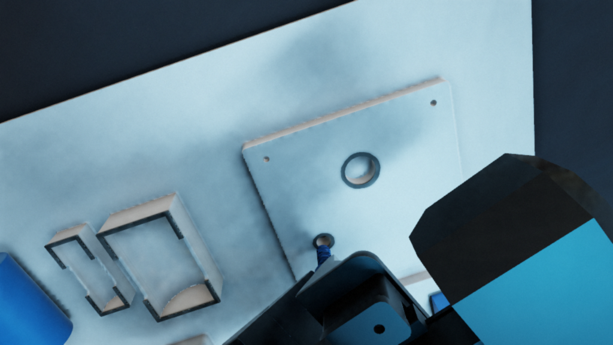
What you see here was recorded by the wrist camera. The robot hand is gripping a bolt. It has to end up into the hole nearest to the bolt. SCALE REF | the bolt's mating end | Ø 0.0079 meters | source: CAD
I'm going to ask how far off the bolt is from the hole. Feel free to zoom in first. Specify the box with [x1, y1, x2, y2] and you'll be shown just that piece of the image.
[270, 210, 370, 310]
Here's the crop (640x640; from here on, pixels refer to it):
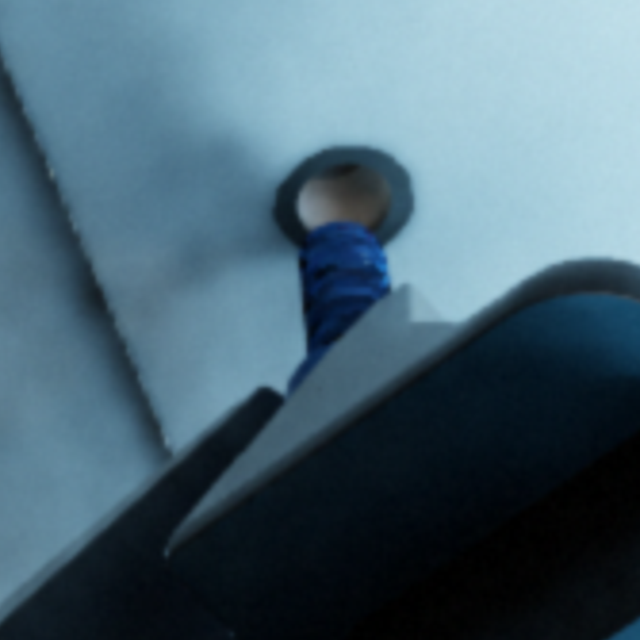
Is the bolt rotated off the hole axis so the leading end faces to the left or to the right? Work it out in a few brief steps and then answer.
Leading end at (342, 257)
10 mm back along its center line: (350, 324)
If it were straight, that would be at (360, 328)
The difference has a component of 8.4 px to the left
At about 11.59 px/mm, that's 8.4 / 11.59 = 0.7 mm
Its rear end leans asin(0.7 / 10) = 4° that way, so its leading end points to the right
Answer: right
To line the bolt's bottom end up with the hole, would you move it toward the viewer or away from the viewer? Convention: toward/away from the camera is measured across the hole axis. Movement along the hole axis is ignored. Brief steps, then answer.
Leading end at (342, 257), hole at (344, 202)
Gap along the axis ≈ 5.7 mm
Pushed straight in, it lands at (332, 219)
Its miss has a component of 12.8 px away from the viewer
Scale that way ≈ 8.78 px/mm
Offset = 12.8 / 8.78 = 1.5 mm
Answer: toward
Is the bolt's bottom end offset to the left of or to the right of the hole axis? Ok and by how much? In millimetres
1.5 mm left
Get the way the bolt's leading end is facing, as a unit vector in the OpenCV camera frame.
[-0.03, -0.38, 0.93]
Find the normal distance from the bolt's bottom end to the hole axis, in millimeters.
2.1
